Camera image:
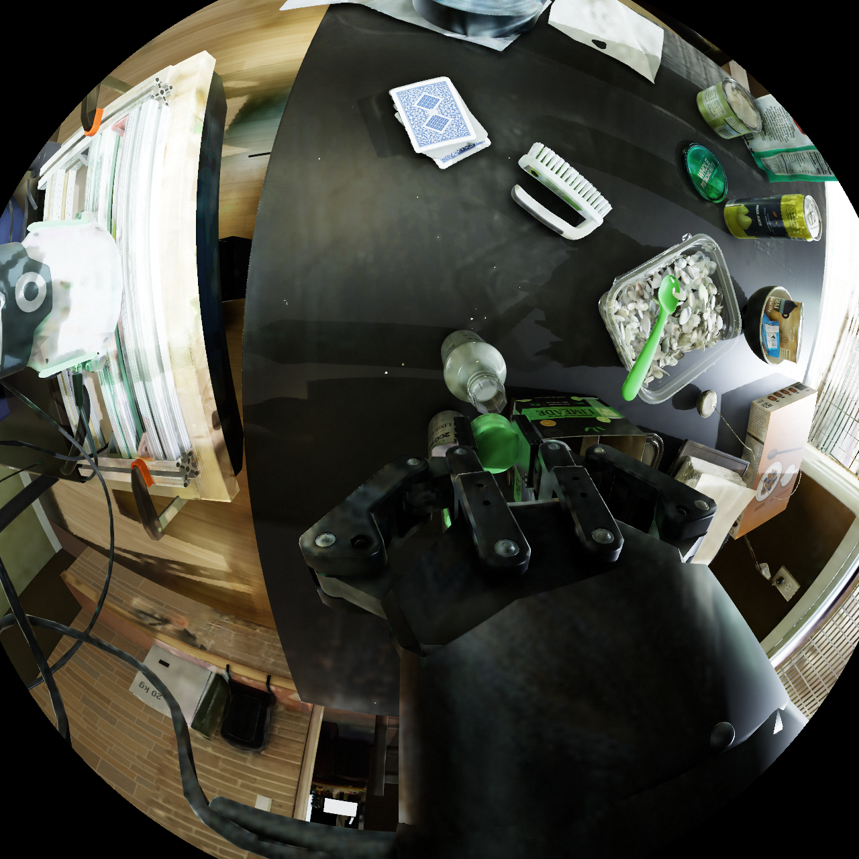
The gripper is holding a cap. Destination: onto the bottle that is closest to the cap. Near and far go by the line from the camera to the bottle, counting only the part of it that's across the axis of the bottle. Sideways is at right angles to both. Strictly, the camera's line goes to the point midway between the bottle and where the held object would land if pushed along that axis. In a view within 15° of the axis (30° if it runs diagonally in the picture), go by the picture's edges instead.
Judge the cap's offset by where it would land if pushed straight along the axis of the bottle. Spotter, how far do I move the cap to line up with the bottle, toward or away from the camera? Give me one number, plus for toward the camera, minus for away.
+3.0 mm
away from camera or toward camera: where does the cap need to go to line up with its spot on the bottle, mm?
toward camera, 3.0 mm
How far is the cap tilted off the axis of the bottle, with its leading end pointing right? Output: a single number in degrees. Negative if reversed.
0.2
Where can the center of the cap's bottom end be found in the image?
(489, 435)
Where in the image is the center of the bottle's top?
(491, 400)
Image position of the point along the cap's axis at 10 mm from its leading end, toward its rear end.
(493, 444)
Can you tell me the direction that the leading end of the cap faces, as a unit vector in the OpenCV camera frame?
[-0.01, -0.41, 0.91]
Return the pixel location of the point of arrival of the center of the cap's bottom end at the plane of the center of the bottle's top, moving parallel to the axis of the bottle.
(479, 411)
